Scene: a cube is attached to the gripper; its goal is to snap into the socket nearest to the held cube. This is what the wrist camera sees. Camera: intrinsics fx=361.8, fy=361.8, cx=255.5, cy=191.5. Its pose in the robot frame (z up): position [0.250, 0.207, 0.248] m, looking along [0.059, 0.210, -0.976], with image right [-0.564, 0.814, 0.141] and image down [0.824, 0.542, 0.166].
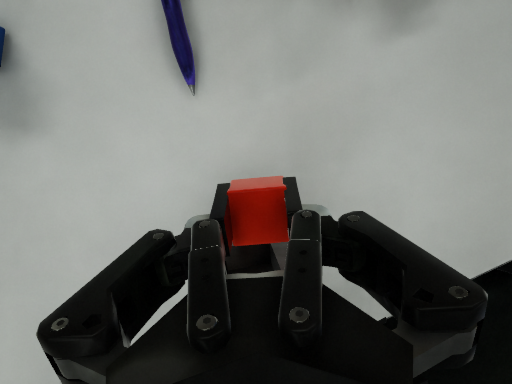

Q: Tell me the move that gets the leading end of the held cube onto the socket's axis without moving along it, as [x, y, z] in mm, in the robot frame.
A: [5.7, -9.0, -8.4]
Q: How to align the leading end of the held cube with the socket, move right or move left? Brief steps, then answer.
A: Leading end at x=262, y=235, socket at x=244, y=259
Gap along the axis ≈ 19.1 mm
Pushed straight in, it lands at x=265, y=264
Its miss has a component of 19.6 px right
Scale that way ≈ 1.74 px/mm
Offset = 19.6 / 1.74 = 11.3 mm
Answer: left
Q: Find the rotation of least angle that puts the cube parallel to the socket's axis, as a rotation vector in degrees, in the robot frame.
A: [-6, 8, 1]
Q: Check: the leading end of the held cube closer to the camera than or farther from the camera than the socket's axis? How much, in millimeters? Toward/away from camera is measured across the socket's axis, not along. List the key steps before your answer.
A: Leading end at x=262, y=235, socket at x=244, y=259
Gap along the axis ≈ 19.1 mm
Pushed straight in, it lands at x=265, y=264
Its miss has a component of 7.4 px closer to the camera
Scale that way ≈ 0.99 px/mm
Offset = 7.4 / 0.99 = 7.5 mm
Answer: 7.5 mm closer
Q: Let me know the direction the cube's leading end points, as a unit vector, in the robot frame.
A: [0.76, 0.65, -0.04]
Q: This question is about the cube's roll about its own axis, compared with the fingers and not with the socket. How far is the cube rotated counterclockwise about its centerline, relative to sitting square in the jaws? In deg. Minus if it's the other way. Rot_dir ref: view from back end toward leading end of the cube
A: 1
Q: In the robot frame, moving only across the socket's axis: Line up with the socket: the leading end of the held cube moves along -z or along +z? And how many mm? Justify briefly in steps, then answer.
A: Move right ≈ -11.3 mm, along [-0.65, 0.75, 0.10]
Move farther from the camera ≈ 7.5 mm, along [-0.22, -0.07, -0.97]
z: -11.3 × 0.1 + 7.5 × -0.97 = -8.4 mm
Answer: 8.4 mm -z
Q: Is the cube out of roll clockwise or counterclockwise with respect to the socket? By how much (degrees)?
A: 10° clockwise
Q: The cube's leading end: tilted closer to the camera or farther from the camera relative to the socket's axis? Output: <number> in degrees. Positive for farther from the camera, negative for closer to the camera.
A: -10
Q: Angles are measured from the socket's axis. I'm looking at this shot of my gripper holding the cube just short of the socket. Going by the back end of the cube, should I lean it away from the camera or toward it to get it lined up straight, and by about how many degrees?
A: Toward the camera, 10°
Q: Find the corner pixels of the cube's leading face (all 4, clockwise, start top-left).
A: x=236, y=228, x=287, y=224, x=291, y=242, x=232, y=247
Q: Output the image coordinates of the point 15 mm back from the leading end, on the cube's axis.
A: x=259, y=208
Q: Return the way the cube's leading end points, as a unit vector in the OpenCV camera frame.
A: [0.10, 0.97, 0.22]
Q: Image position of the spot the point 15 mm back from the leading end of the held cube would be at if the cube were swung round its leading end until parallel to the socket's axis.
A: x=259, y=210
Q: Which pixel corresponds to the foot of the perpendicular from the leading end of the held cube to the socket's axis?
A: x=241, y=230
